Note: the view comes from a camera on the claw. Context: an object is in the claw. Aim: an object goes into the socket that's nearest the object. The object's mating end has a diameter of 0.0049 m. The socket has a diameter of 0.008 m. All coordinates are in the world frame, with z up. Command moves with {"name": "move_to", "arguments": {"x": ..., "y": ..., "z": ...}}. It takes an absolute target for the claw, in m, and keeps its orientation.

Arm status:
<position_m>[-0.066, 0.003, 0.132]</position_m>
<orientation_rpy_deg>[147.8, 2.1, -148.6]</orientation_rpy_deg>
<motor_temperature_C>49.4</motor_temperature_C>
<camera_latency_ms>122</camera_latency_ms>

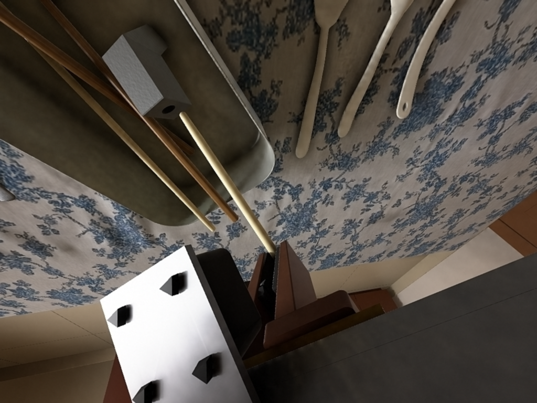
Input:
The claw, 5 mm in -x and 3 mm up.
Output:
{"name": "move_to", "arguments": {"x": -0.071, "y": 0.003, "z": 0.135}}
